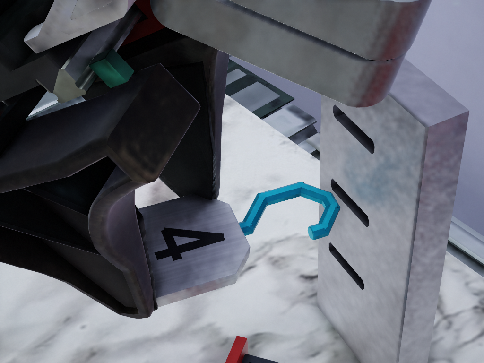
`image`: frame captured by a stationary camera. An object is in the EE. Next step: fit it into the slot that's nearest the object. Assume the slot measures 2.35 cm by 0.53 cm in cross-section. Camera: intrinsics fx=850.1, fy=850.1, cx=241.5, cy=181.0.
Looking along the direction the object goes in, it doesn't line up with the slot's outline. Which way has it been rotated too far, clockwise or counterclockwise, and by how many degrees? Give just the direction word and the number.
clockwise 10.9
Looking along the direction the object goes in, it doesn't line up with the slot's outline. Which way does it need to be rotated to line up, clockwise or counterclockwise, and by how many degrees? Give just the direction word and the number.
counterclockwise 10.9
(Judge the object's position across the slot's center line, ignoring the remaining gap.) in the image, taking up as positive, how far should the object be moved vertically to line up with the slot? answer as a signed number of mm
-1.9 mm
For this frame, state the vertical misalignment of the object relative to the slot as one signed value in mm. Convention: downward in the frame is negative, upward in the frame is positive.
+1.9 mm
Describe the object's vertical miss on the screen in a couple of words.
Too far up
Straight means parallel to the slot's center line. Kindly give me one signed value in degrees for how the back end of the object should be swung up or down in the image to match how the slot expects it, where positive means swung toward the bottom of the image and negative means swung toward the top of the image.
+5.8°
